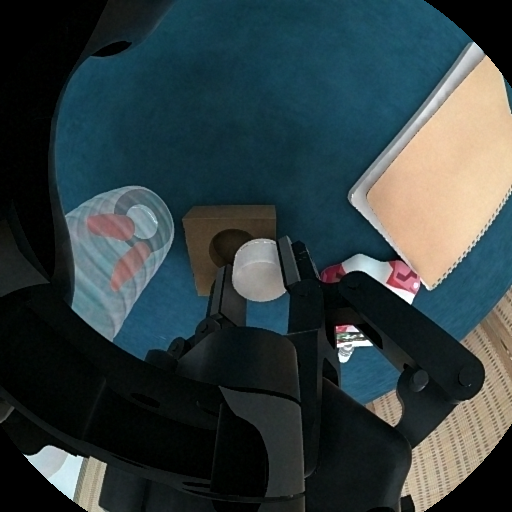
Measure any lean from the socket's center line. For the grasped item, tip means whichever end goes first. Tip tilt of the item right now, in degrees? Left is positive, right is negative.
+4°

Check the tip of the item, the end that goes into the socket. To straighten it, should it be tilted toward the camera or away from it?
Away from it

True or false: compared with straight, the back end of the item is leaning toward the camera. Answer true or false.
false

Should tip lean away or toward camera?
away

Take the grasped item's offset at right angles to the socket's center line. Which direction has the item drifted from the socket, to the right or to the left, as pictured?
It has drifted to the right.

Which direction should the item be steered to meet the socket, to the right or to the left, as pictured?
It should be steered to the left.
